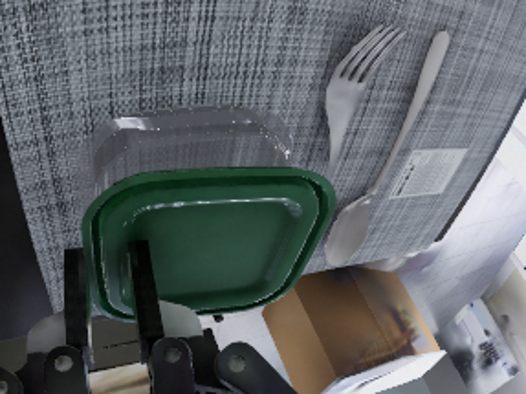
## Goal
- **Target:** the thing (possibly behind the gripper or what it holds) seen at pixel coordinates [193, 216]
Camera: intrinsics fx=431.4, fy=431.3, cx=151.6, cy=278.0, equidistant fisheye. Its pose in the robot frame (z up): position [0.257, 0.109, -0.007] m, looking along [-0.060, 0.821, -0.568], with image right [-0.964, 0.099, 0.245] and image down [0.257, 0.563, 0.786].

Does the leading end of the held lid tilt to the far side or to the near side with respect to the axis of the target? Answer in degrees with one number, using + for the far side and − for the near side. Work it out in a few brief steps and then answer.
Leading end at [204, 249]
10 mm back along its center line: [210, 271]
If it were straight, that would be at [213, 270]
The difference has a component of 0.0 px to the far side
At about 1.48 px/mm, that's 0.0 / 1.48 = 0.0 mm
Its back end leans asin(0.0 / 10) = 0° that way
=> 0
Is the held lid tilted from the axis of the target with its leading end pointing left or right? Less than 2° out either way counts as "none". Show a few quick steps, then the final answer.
Leading end at [204, 249]
10 mm back along its center line: [210, 271]
If it were straight, that would be at [213, 270]
The difference has a component of 3.2 px left
At about 2.71 px/mm, that's 3.2 / 2.71 = 1.2 mm
Its back end leans asin(1.2 / 10) = 7° that way, so its leading end points right
=> right
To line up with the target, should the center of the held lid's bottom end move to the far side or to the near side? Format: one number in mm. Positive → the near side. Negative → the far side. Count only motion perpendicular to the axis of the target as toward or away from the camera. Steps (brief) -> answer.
Leading end at [204, 249], target at [193, 216]
Gap along the axis ≈ 23.3 mm
Pushed straight on, it lands at [186, 207]
Its miss has a component of 10.8 px to the near side
Scale that way ≈ 1.56 px/mm
Offset = 10.8 / 1.56 = 6.9 mm
=> -6.9
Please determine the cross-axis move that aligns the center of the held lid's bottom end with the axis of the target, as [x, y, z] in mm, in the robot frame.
[-2.9, 6.4, 0.0]
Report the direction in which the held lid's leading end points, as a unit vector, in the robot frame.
[-0.12, -0.03, -0.99]
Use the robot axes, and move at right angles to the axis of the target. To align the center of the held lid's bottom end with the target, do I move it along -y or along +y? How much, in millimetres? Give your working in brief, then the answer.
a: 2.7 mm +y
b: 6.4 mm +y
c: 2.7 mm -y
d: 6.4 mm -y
Move right ≈ 1.3 mm, along [-0.97, -0.24, 0.00]
Move to the far side ≈ 6.9 mm, along [-0.24, 0.97, 0.00]
y: 1.3 × -0.24 + 6.9 × 0.97 = 6.4 mm
=> b
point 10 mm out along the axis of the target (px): [201, 233]
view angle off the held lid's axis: 55°
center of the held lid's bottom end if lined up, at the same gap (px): [211, 257]
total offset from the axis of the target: 7.0 mm
